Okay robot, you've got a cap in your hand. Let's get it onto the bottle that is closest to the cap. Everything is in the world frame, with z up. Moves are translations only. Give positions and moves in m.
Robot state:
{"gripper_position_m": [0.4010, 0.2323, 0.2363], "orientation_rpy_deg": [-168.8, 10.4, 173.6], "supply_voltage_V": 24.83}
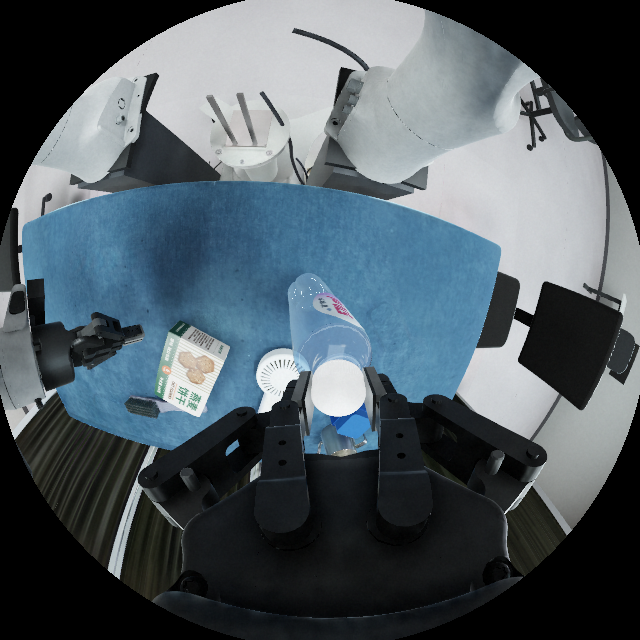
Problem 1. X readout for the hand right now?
0.4010 m
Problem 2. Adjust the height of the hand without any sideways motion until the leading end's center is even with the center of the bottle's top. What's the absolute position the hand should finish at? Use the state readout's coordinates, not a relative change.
[0.4010, 0.2323, 0.2237]
